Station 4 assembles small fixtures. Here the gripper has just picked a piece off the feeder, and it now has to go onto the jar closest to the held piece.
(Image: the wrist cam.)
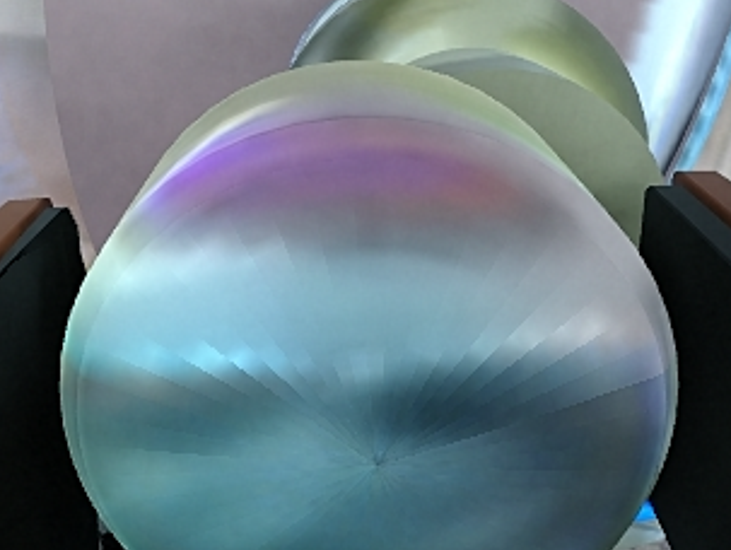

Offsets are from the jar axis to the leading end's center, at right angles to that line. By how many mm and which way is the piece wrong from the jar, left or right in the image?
15 mm left
